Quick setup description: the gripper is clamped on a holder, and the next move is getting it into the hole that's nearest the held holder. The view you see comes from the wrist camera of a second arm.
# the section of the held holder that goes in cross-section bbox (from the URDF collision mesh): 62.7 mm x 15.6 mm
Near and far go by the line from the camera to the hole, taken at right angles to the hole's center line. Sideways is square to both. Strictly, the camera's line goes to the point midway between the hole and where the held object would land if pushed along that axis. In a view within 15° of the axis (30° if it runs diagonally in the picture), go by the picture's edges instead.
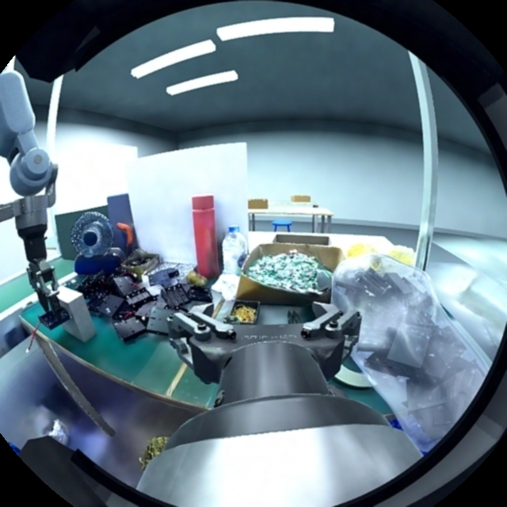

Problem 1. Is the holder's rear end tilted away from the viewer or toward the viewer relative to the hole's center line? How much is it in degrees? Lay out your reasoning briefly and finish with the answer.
If it were straight, the holder would be seen about 72° from end-on
It's seen about 70° from end-on
Its rear end leans 72 - 70 = 2° toward the viewer, so its leading end points away from the viewer
Final answer: toward, 2°
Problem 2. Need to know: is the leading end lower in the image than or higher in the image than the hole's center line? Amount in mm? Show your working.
Leading end at (63, 311), hole at (63, 310)
Gap along the axis ≈ 2.3 mm
Pushed straight in, it lands at (64, 311)
Its miss has a component of 1.5 px toward the bottom of the picture
Scale that way ≈ 0.45 px/mm
Offset = 1.5 / 0.45 = 3.3 mm
Final answer: lower, 3.3 mm
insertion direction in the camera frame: [0.22, -0.31, 0.92]
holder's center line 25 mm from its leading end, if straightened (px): (55, 317)
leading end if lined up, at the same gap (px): (62, 310)
